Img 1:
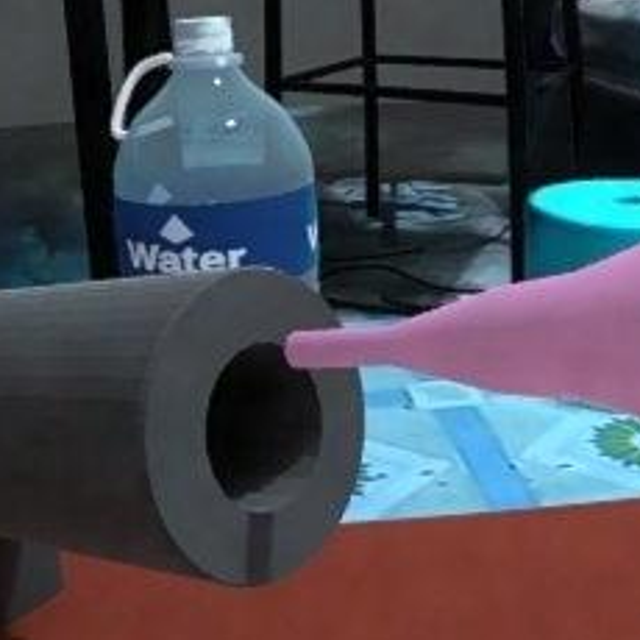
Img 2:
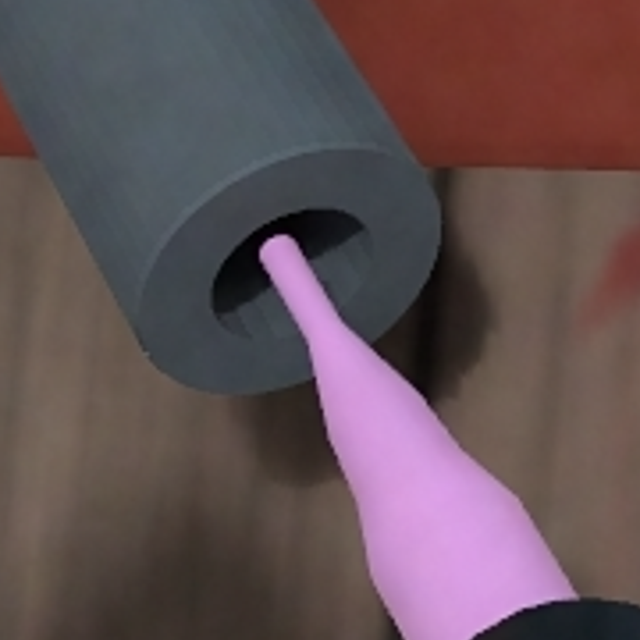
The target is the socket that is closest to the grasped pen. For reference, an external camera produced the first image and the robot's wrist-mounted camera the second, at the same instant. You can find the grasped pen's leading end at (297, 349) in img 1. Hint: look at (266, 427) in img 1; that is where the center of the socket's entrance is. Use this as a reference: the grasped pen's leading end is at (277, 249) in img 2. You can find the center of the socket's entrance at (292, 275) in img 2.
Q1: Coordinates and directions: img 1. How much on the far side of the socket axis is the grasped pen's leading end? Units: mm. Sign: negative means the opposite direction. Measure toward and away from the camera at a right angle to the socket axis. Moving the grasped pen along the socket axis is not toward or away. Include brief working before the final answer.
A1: Img 1: leading end at (297, 349), socket at (266, 427)
Img 2: leading end at (277, 249), socket at (292, 275)
Let g be the gap along the axis, d the offset away from img 1's camera, and s the offset downward in img 1
s ≈ -5.9 mm
In img 1 it looks 2.0 mm out along the axis: 0.73 g + 0.68 d + 0.03 s = 2.0
In img 2 it looks 0.0 mm across the axis (right is positive): 0.99 d + 0.14 s = 0.0
Solving: g = 2.2 mm, d = 0.8 mm
So: +0.8
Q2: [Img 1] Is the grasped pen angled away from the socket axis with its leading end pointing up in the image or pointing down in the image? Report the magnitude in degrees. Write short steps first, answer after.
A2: Leading end at (297, 349)
20 mm back along its center line: (527, 338)
If it were straight, that would be at (528, 342)
The difference has a component of 4.0 px up in the image
At about 15.64 px/mm, that's 4.0 / 15.64 = 0.3 mm
Its back end leans asin(0.3 / 20) = 1° that way, so its leading end points down in the image
So: down, 1°
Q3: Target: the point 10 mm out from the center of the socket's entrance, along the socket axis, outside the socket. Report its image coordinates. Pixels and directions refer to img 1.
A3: (370, 431)
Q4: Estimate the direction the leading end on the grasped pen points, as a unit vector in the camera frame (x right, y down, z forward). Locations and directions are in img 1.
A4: [-0.64, 0.09, 0.76]
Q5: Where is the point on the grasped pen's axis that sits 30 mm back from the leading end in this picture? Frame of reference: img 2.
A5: (447, 543)
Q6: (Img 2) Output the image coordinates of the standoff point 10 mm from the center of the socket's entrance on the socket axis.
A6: (346, 366)
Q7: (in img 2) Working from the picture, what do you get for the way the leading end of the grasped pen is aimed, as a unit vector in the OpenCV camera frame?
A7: [-0.41, -0.66, 0.63]
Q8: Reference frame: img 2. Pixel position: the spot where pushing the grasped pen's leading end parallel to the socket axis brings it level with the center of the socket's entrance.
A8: (265, 229)
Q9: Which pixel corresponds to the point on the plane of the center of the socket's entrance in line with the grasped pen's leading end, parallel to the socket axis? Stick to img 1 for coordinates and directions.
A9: (275, 350)
